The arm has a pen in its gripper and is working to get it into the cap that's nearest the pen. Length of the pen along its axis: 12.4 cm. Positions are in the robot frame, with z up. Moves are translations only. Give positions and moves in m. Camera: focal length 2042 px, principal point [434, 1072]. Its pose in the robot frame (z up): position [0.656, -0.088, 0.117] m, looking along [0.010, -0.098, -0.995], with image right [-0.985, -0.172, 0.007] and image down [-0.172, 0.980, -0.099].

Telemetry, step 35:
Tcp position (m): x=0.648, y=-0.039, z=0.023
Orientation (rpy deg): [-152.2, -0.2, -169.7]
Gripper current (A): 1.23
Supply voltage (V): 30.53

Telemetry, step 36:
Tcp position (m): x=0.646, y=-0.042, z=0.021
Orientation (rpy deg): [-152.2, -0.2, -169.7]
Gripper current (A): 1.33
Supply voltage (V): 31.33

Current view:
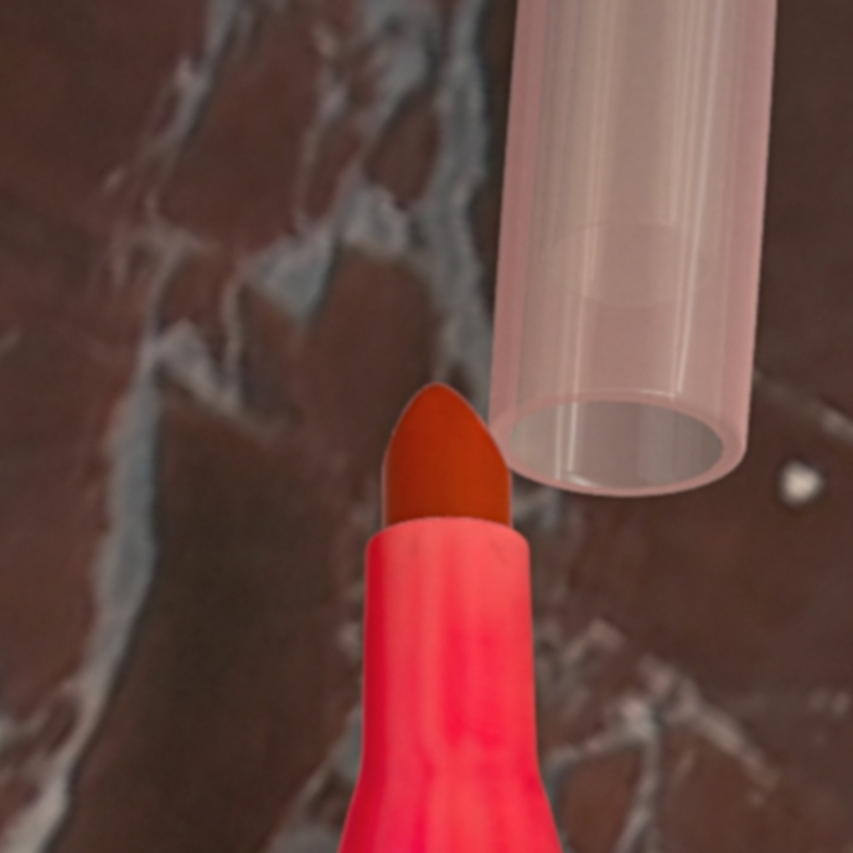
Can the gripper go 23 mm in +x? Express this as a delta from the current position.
x=0.023, y=0.000, z=0.000
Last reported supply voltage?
31.33 V
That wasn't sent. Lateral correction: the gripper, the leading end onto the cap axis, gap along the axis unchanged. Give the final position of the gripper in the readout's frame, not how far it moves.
x=0.637, y=-0.043, z=0.005
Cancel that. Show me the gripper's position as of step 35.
x=0.648, y=-0.039, z=0.023
